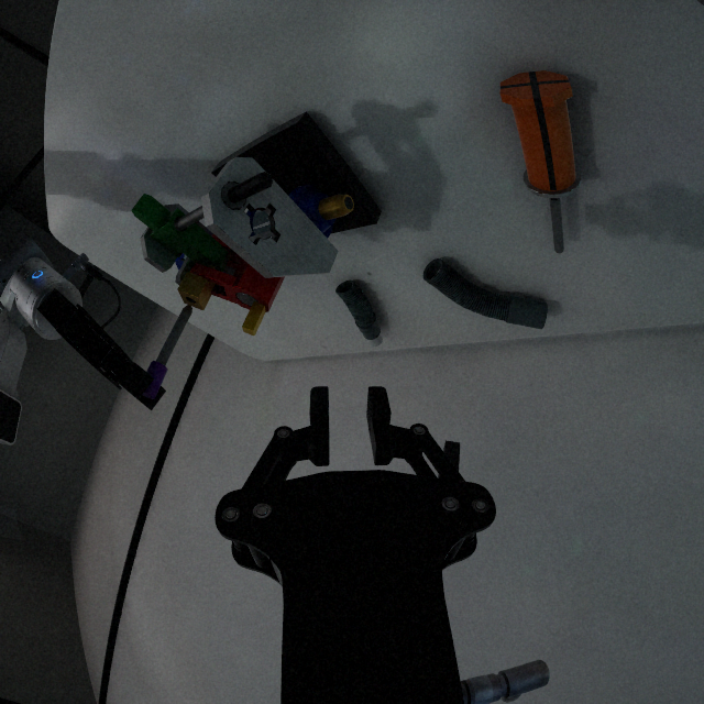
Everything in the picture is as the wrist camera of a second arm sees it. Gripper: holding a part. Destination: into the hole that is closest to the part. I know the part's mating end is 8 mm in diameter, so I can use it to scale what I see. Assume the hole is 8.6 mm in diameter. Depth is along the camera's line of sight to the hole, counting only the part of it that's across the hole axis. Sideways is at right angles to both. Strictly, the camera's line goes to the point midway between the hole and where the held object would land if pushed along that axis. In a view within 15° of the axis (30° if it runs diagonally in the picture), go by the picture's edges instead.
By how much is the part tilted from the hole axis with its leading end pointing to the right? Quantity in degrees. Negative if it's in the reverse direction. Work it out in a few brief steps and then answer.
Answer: Leading end at (189, 306)
50 mm back along its center line: (160, 362)
If it were straight, that would be at (161, 365)
The difference has a component of 1.8 px to the left
At about 1.34 px/mm, that's 1.8 / 1.34 = 1.3 mm
Its tail end leans asin(1.3 / 50) = 1° that way, so its leading end points to the right
Answer: +1

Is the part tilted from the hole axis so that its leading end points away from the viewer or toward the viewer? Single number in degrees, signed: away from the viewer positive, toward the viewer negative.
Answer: +9
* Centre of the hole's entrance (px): (190, 300)
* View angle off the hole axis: 72°
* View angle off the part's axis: 64°
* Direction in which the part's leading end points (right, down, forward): [0.23, -0.85, 0.48]
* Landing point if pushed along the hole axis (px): (190, 304)
